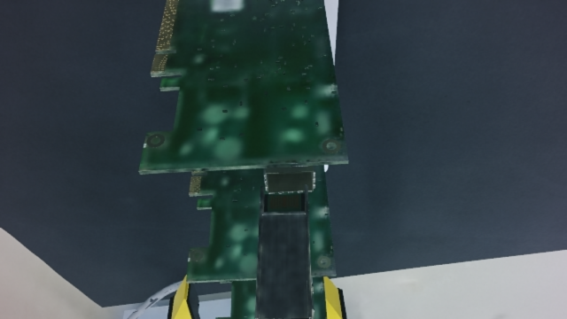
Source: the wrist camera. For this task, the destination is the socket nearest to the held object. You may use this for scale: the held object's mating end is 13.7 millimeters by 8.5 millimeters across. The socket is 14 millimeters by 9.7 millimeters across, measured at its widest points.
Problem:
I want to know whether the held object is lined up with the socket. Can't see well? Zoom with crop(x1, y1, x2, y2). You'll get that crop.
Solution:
crop(160, 39, 440, 319)
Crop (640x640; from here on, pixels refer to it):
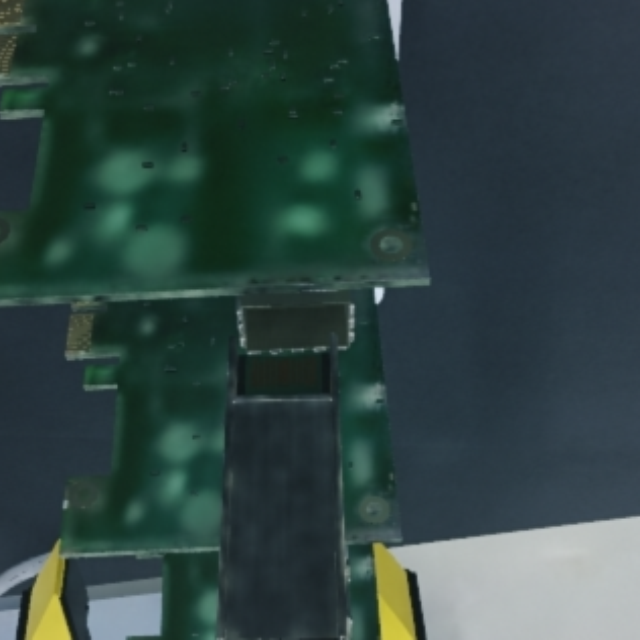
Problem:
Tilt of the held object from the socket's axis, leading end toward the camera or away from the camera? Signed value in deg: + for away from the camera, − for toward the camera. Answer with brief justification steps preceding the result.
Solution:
Leading end at (284, 349)
30 mm back along its center line: (283, 569)
If it were straight, that would be at (293, 570)
The difference has a component of 1.6 px toward the camera
At about 3.95 px/mm, that's 1.6 / 3.95 = 0.4 mm
Its rear end leans asin(0.4 / 30) = 1° that way, so its leading end points away from the camera
So: 1
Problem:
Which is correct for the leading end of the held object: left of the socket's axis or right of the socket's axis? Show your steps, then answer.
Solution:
Leading end at (284, 349), socket at (296, 327)
Gap along the axis ≈ 6.8 mm
Pushed straight in, it lands at (282, 307)
Its miss has a component of 13.0 px left
Scale that way ≈ 7.53 px/mm
Offset = 13.0 / 7.53 = 1.7 mm
So: left
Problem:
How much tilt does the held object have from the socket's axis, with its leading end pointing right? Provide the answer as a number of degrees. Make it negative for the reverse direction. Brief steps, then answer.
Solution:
Leading end at (284, 349)
30 mm back along its center line: (283, 569)
If it were straight, that would be at (293, 570)
The difference has a component of 9.7 px left
At about 9.11 px/mm, that's 9.7 / 9.11 = 1.1 mm
Its rear end leans asin(1.1 / 30) = 2° that way, so its leading end points right
So: 2
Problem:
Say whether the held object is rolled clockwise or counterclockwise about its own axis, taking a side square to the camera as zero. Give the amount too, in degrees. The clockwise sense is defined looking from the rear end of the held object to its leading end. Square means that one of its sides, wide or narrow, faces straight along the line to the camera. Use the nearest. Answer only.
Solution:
counterclockwise, 3°
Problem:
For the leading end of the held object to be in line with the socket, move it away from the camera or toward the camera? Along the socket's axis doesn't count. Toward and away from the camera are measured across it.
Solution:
away
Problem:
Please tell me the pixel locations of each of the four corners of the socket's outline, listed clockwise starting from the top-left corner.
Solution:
(241, 307), (348, 302), (348, 346), (246, 351)
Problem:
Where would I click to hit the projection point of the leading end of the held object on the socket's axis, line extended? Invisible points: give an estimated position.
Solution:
(298, 369)
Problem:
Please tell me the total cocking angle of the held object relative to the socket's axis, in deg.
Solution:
2°
